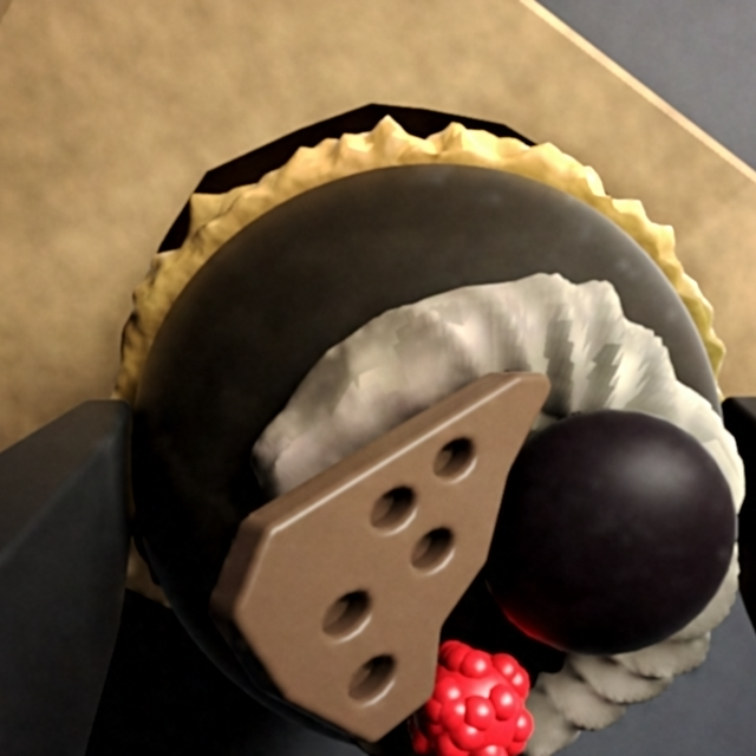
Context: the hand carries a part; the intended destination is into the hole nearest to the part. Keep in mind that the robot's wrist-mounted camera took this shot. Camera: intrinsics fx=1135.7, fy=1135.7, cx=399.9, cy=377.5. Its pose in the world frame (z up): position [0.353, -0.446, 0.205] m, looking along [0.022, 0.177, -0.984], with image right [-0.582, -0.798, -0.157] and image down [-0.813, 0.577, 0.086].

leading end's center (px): [414, 418]
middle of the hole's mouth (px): [394, 368]
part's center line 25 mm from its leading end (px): [444, 533]
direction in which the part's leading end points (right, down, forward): [-0.09, -0.37, 0.93]
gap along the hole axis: 21.6 mm
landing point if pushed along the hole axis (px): [392, 338]
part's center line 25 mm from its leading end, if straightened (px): [450, 551]
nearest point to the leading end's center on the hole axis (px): [416, 452]
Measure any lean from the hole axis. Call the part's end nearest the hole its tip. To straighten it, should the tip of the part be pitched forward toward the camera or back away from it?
The tip should be pitched forward toward the camera.
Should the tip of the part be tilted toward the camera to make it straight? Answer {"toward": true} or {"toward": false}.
{"toward": true}
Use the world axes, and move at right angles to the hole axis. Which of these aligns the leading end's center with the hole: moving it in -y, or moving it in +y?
+y
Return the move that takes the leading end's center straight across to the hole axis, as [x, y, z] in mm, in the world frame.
[-3.1, 2.3, -1.5]
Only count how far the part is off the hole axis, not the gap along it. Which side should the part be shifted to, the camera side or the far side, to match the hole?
The far side, 4.1 mm.
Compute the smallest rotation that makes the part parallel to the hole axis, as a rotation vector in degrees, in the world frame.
[-1, -4, -1]
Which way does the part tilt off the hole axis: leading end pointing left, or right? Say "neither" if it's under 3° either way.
neither
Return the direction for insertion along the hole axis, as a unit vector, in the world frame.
[0.44, 0.00, -0.90]
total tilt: 4°
